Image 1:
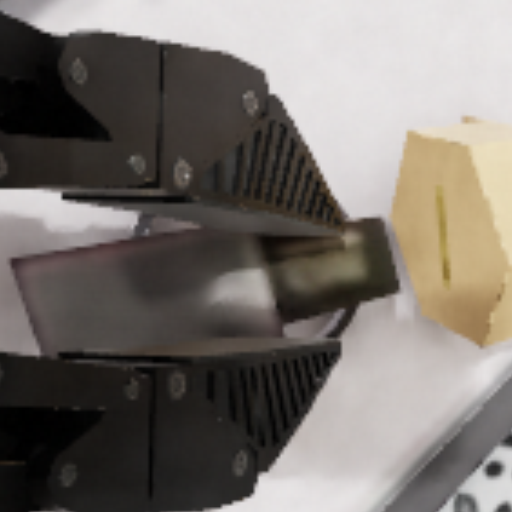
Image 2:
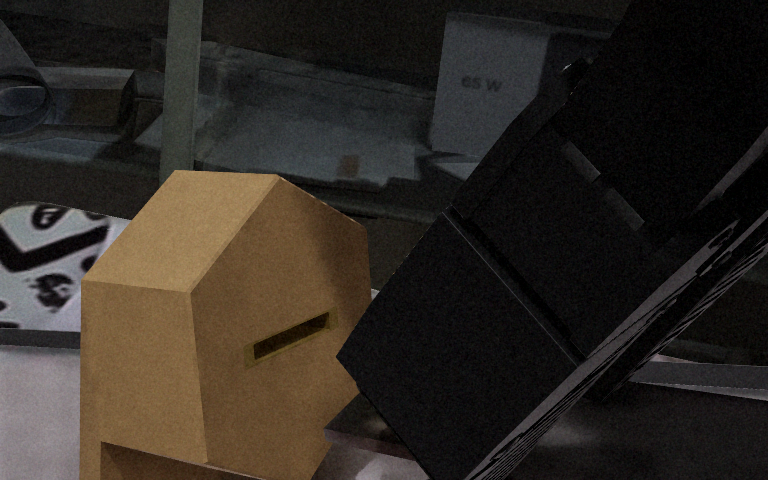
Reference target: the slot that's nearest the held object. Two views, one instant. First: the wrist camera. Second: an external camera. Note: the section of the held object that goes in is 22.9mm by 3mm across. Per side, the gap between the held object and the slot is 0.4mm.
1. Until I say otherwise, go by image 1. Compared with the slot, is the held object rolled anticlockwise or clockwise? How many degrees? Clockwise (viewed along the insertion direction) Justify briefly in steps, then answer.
Across its leading end, its midline runs from [384, 214] to [399, 291]
Matched to the slot, that would run from [388, 215] to [396, 290]
So it's rolled about 11° anticlockwise
Answer: Anticlockwise, 11°
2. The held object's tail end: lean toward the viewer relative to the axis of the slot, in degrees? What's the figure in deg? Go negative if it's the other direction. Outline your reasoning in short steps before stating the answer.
If it were straight, the held object would be seen about 65° from end-on
It's seen about 65° from end-on
Its tail end leans 65 - 65 = 0°
Answer: 0
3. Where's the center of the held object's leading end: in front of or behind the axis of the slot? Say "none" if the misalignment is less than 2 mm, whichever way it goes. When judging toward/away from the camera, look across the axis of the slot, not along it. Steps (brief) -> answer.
Image 1: leading end at [392, 253], slot at [443, 238]
Image 2: leading end at [351, 404], slot at [293, 336]
Let g be the gap along the axis, d the offset away from image 1's camera, and s the offset downward in image 1
s ≈ 1.0 mm
In image 1 it looks 14.8 mm out along the axis: 0.88 g + 0.47 d = 14.8
In image 2 it looks 11.7 mm across the axis (down is positive): 0.77 d - 0.64 s = 11.7
Solving: g = 8.3 mm, d = 16.0 mm
Answer: Behind
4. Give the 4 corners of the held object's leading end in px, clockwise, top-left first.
[382, 214], [387, 214], [401, 292], [397, 291]
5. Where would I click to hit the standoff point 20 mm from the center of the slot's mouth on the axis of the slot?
[375, 253]
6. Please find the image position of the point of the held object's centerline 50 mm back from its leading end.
[207, 295]
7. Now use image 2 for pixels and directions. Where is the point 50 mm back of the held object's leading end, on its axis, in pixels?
[585, 441]
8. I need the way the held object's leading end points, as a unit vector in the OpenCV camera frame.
[-0.83, -0.05, 0.56]
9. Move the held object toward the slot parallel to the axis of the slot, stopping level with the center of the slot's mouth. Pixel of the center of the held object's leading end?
[317, 399]
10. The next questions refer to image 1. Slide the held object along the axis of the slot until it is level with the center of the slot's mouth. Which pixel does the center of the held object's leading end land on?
[418, 248]
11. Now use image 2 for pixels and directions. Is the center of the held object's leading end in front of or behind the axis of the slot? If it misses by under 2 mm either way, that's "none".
Behind
